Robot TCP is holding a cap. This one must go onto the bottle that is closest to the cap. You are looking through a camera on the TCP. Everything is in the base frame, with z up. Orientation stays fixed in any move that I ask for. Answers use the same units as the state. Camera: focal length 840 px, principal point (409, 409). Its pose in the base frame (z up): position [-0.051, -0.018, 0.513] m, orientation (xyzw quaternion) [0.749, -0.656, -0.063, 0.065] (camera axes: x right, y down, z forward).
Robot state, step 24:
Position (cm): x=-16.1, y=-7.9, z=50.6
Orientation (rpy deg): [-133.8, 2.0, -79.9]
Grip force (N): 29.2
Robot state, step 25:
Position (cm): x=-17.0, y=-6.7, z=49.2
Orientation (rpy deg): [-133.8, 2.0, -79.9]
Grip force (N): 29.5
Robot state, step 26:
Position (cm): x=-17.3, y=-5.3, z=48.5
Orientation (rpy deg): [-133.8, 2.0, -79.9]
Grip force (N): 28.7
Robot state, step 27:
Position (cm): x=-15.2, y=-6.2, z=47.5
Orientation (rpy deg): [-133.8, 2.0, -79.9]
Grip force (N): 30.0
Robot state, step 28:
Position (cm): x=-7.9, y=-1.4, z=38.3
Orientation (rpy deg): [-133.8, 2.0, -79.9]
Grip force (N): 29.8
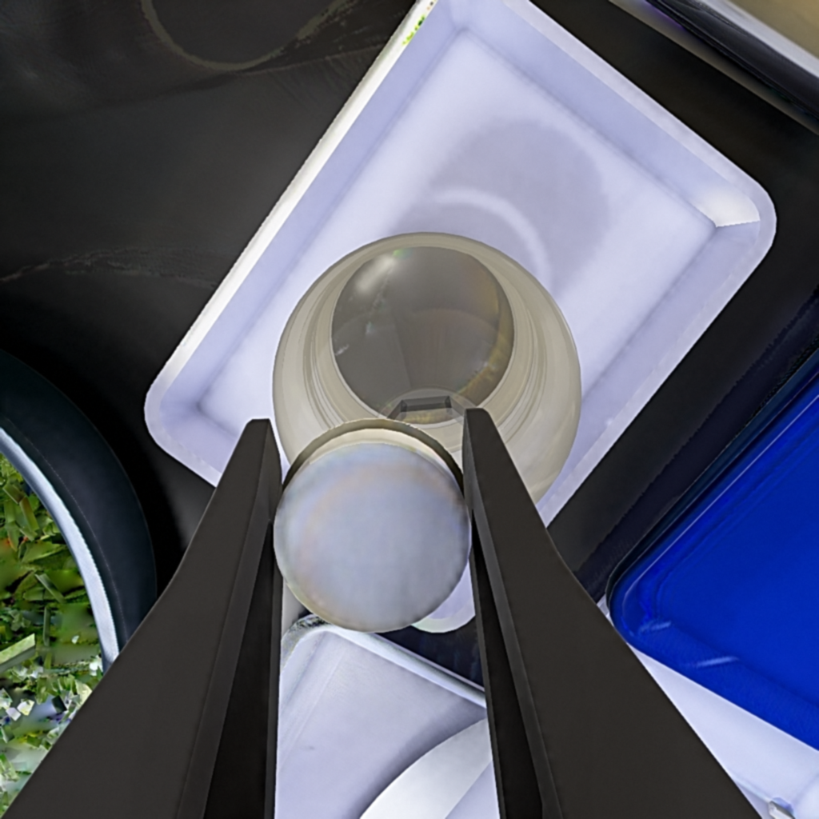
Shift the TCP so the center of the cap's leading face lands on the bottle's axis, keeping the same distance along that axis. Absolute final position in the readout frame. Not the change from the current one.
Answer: x=-7.6, y=-2.3, z=38.3
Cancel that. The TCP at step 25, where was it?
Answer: x=-17.0, y=-6.7, z=49.2
